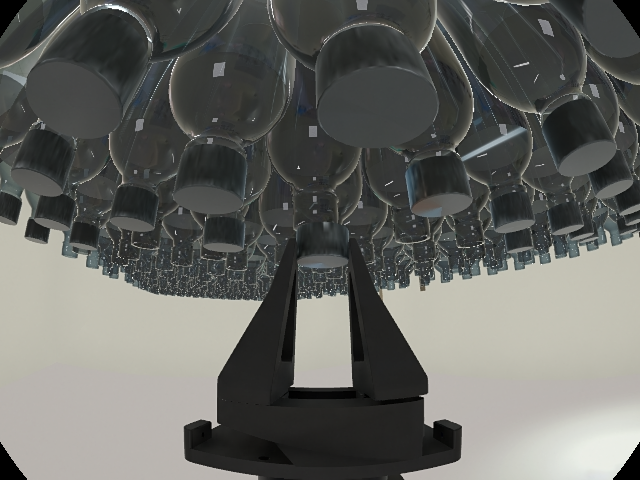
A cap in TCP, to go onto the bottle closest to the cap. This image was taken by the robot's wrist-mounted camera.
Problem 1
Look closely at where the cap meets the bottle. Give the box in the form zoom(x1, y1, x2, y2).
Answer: zoom(260, 180, 370, 290)
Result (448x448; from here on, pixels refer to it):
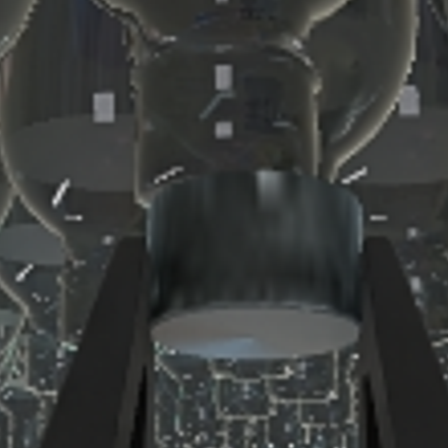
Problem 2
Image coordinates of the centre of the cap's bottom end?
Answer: (254, 211)
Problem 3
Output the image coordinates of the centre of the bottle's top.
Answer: (226, 198)
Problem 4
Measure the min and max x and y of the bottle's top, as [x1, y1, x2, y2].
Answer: [135, 169, 317, 223]
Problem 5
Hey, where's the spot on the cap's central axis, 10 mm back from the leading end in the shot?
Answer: (255, 283)
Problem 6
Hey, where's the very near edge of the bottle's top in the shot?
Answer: (225, 169)
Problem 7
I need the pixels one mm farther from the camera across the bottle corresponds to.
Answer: 2.2
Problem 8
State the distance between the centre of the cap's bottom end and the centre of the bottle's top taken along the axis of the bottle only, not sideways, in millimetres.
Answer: 2.4
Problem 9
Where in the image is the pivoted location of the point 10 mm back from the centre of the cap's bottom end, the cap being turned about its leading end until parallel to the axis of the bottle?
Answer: (256, 285)
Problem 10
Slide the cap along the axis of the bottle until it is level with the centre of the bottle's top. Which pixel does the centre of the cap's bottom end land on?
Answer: (254, 194)
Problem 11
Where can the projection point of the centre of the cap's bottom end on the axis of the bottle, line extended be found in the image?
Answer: (227, 215)
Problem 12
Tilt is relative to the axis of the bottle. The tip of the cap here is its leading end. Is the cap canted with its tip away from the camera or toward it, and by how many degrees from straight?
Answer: Tip away from the camera, 4°
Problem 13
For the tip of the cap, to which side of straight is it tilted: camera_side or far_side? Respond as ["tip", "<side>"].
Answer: ["tip", "far_side"]
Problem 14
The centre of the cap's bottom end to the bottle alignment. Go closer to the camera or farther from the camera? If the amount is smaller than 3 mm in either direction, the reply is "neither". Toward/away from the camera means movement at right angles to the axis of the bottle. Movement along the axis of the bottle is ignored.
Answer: neither
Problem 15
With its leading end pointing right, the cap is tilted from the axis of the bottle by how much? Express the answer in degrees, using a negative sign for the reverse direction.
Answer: 1
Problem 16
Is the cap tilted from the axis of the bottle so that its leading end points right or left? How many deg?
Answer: 1 deg right
